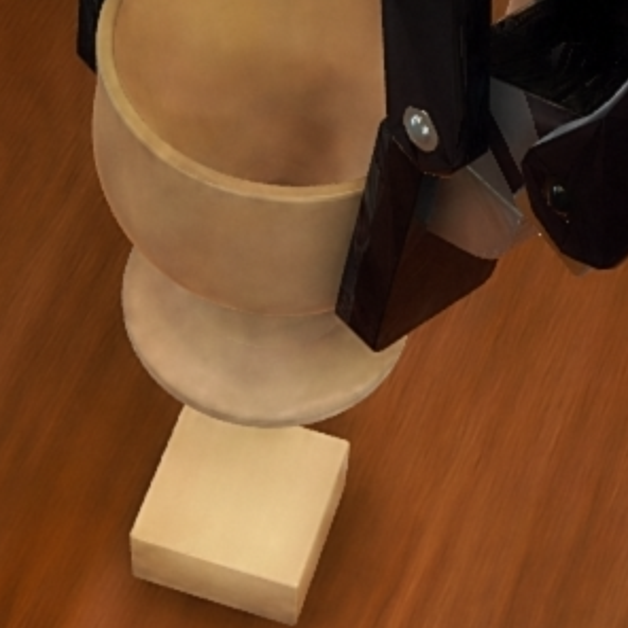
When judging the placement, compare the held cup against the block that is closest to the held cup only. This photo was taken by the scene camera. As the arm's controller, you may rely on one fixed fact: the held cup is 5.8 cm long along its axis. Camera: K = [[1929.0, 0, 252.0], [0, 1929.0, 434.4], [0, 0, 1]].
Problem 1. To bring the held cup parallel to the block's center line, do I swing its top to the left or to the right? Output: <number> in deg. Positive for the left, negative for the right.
1
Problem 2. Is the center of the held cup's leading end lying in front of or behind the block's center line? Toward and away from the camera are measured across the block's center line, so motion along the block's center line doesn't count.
Behind
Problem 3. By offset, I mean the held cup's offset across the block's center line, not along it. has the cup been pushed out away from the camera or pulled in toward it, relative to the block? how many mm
pushed out away from the camera, 4 mm
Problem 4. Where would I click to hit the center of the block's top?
[241, 486]
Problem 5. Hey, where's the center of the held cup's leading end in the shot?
[266, 307]
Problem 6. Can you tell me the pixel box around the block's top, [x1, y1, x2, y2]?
[127, 390, 352, 589]
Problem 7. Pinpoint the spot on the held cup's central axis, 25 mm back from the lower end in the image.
[276, 204]
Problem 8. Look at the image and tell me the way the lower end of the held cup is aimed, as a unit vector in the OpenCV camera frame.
[-0.05, 0.49, 0.87]
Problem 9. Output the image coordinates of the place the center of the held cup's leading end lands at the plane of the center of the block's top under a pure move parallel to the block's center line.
[256, 466]
